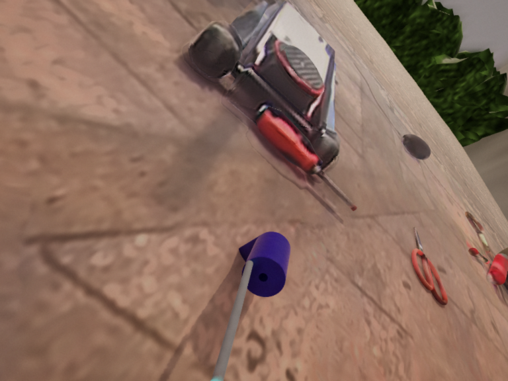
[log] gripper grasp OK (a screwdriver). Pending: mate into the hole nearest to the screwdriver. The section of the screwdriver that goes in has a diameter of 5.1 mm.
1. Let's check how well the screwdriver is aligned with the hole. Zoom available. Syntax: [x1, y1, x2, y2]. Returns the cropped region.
[200, 210, 300, 310]
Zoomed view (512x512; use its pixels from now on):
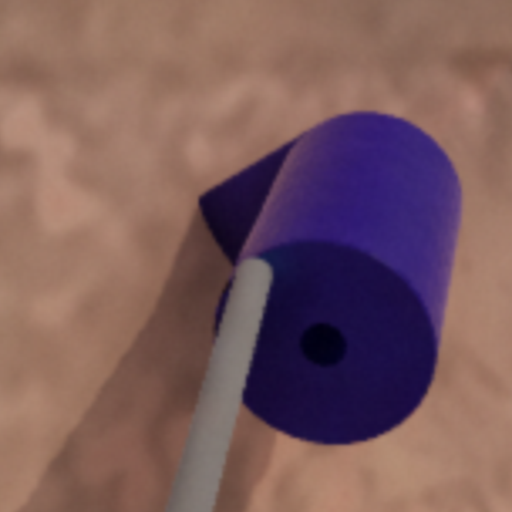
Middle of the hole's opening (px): x=323, y=345
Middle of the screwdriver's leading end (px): x=254, y=273
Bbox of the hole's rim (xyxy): [300, 323, 346, 366]
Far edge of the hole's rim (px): x=315, y=364
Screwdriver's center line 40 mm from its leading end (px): x=204, y=455
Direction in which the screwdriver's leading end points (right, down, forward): [0.14, -0.31, 0.94]
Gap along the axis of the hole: 2.8 mm
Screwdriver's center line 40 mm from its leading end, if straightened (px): x=186, y=427
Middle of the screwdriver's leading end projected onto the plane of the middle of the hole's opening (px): x=258, y=264
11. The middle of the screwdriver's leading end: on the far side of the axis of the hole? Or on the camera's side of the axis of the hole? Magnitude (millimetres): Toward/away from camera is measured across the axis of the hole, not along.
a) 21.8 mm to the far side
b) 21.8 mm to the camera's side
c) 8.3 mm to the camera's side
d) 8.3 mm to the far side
c
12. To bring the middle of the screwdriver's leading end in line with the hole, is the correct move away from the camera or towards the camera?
Away
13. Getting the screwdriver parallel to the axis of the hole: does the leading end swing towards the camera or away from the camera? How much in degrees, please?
Away, 4°
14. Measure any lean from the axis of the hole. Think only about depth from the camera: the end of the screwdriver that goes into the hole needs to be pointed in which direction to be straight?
Away from the camera
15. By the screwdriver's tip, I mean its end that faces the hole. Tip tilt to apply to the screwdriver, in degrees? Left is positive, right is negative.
-5°
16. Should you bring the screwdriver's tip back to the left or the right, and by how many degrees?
The right, 5°
